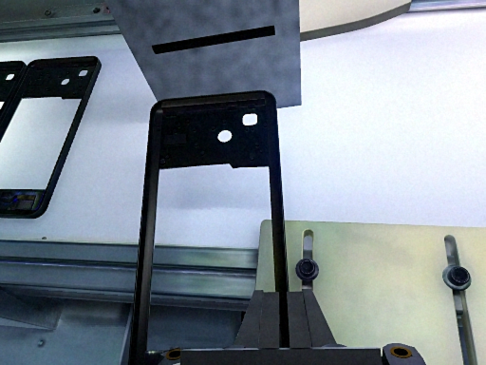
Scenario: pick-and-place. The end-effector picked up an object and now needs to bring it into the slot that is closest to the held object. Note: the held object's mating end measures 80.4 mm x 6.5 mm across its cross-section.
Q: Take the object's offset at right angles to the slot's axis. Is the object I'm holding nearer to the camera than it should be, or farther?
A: It's farther than it should be.
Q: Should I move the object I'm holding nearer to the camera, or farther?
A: I should move it nearer.
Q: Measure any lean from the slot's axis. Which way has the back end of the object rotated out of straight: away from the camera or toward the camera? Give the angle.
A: Away from the camera, 8°
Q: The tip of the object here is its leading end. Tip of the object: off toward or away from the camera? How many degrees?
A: Toward, 8°
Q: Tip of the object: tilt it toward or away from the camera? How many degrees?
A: Away, 8°
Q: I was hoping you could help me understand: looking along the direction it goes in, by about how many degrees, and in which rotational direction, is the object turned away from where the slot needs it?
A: 2° clockwise
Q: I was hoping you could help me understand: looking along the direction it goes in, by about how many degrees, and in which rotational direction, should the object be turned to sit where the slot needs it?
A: 2° counterclockwise
